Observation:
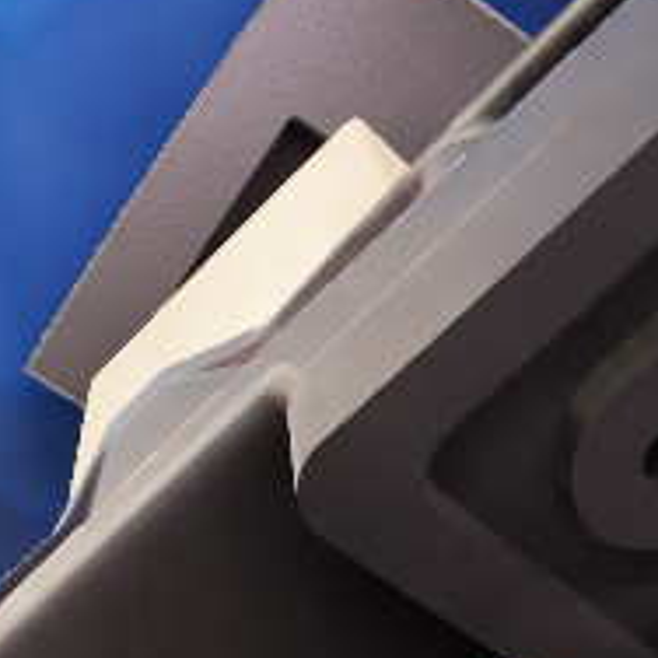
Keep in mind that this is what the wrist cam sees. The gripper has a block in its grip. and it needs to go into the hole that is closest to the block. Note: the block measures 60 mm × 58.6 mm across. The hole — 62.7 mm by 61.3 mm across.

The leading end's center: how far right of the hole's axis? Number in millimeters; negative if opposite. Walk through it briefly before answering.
Leading end at (348, 366), hole at (330, 324)
Gap along the axis ≈ 47.2 mm
Pushed straight in, it lands at (314, 309)
Its miss has a component of 15.9 px left
Scale that way ≈ 4.83 px/mm
Offset = 15.9 / 4.83 = 3.3 mm
So: -3.3
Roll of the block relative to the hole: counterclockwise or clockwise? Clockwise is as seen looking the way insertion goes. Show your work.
Across its leading end, its midline runs from (223, 481) to (484, 240)
Matched to the hole, that would run from (245, 495) to (463, 222)
So it's rolled about 9° clockwise
So: Clockwise
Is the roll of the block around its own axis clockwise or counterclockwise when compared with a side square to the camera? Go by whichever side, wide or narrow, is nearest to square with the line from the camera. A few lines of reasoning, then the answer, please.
Across its leading end, its midline runs from (223, 481) to (484, 240)
Square to the camera, that would run from (170, 411) to (526, 321)
So it's rolled about 32° counterclockwise
So: Counterclockwise
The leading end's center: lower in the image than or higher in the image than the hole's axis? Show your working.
Leading end at (348, 366), hole at (330, 324)
Gap along the axis ≈ 47.2 mm
Pushed straight in, it lands at (314, 309)
Its miss has a component of 15.4 px up in the image
Scale that way ≈ 4.76 px/mm
Offset = 15.4 / 4.76 = 3.2 mm
So: Higher
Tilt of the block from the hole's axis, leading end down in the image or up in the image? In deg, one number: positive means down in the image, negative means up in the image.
-14
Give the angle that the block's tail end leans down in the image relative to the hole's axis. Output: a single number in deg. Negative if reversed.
+14
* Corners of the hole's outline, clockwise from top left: (293, 113), (531, 278), (365, 516), (123, 370)
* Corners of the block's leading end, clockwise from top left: (354, 113), (595, 351), (343, 568), (89, 380)
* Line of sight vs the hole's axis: 14 degrees
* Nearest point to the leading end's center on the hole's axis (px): (368, 385)
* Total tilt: 14 degrees
